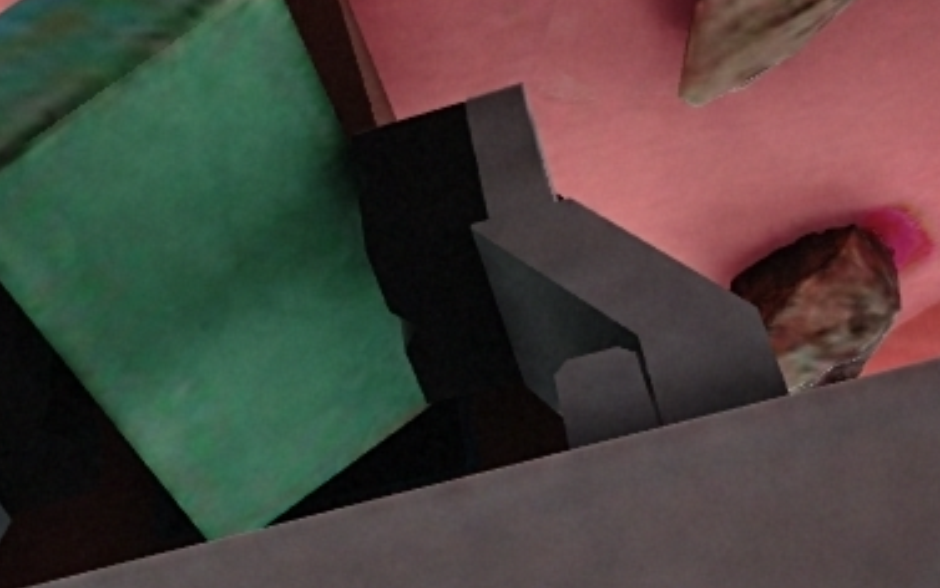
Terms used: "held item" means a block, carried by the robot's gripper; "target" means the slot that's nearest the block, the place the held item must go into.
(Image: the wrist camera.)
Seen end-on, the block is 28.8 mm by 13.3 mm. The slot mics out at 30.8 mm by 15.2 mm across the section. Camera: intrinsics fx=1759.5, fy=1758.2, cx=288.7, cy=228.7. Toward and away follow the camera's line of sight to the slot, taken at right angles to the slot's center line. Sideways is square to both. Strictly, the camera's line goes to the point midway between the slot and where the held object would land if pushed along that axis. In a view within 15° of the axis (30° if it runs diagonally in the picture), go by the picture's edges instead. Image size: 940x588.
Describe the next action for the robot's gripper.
Twist the block 26.6 deg clockwise, as seen from its back end. Then guide it straight in.
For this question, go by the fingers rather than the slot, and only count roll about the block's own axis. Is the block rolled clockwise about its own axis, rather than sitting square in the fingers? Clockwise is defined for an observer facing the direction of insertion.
no
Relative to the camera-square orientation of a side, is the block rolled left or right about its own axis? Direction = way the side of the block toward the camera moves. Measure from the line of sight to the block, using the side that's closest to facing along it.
right
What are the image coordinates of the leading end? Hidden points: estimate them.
(308, 427)
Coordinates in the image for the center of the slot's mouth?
(308, 433)
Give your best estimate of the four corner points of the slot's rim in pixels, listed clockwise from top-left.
(161, 401), (445, 334), (467, 467), (168, 532)
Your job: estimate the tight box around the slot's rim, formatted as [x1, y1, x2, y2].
[161, 334, 467, 532]
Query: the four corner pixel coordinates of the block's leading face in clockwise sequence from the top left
(159, 465), (388, 302), (461, 387), (222, 560)
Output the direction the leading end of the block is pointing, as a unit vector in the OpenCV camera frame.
[0.29, 0.55, 0.79]
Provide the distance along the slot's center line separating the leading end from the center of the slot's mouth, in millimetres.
1 mm
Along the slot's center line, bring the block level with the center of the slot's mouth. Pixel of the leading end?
(311, 432)
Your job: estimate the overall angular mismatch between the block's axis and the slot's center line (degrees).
0.2 deg
